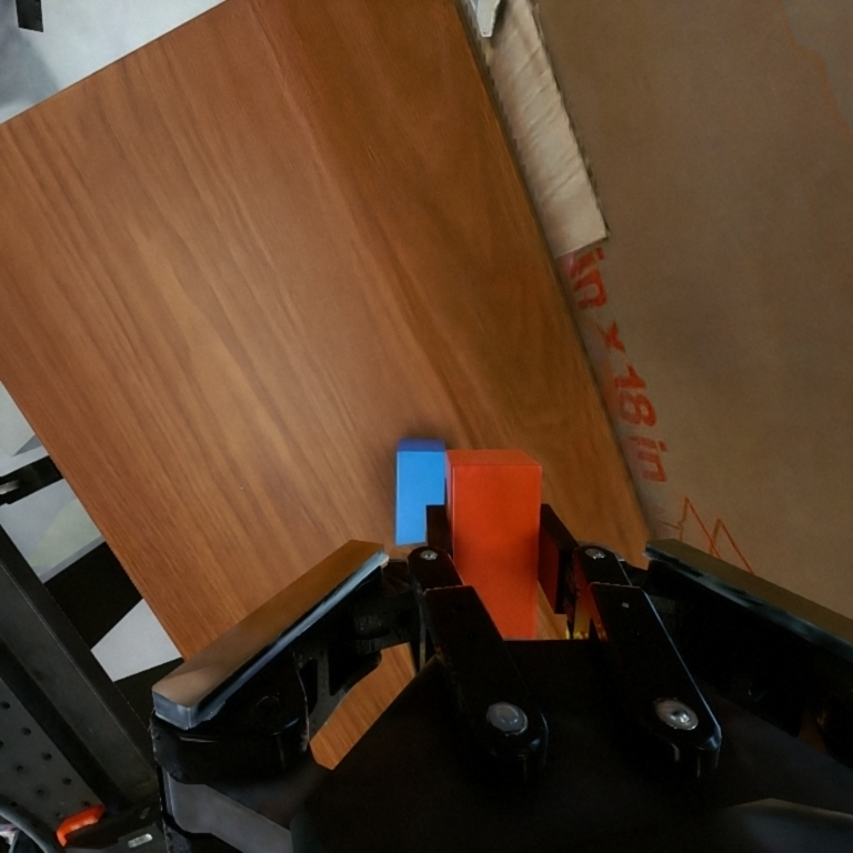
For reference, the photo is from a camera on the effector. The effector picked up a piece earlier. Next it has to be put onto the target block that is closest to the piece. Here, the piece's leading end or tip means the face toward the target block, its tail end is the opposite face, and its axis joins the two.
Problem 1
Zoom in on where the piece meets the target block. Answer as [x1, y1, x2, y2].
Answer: [230, 320, 630, 720]
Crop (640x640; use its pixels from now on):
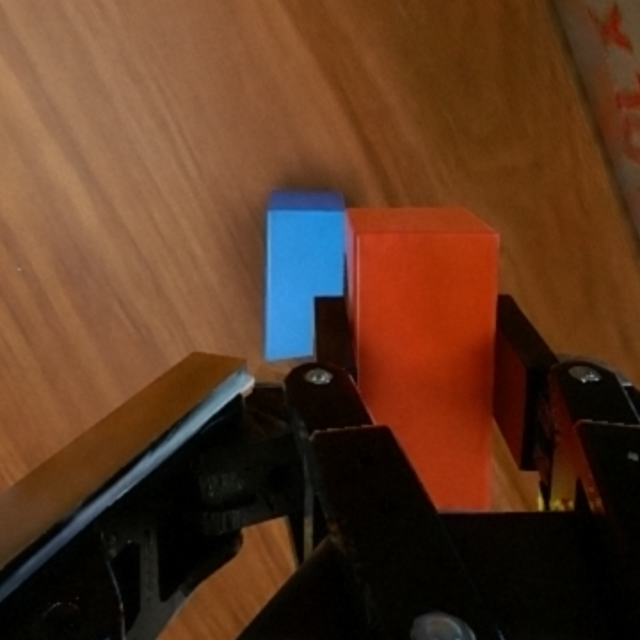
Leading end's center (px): (403, 327)
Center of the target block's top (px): (304, 288)
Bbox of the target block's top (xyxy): [264, 208, 347, 364]
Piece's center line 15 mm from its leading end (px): (413, 350)
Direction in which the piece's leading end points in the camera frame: [-0.01, -0.12, 0.99]
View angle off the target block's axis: 22 deg
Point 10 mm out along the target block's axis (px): (304, 299)
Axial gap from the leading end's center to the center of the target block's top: 86 mm
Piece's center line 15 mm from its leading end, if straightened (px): (412, 356)
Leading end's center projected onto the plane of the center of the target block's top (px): (373, 224)
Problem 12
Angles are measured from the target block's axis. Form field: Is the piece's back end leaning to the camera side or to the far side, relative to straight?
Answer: The back end leans 6° to the camera side.
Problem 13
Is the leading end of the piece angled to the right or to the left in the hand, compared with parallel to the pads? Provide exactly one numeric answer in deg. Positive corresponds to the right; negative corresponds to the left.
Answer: 0
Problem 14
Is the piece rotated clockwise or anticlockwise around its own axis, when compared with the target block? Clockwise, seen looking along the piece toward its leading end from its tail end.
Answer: Anticlockwise
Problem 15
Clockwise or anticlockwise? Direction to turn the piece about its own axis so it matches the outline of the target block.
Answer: Clockwise
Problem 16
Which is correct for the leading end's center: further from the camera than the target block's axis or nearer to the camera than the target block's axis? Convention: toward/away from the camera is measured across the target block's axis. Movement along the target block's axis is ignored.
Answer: Nearer
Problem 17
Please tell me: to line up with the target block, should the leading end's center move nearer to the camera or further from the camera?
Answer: Further
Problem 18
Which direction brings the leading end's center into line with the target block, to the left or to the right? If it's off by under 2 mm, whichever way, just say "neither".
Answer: Left
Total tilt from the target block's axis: 6 deg
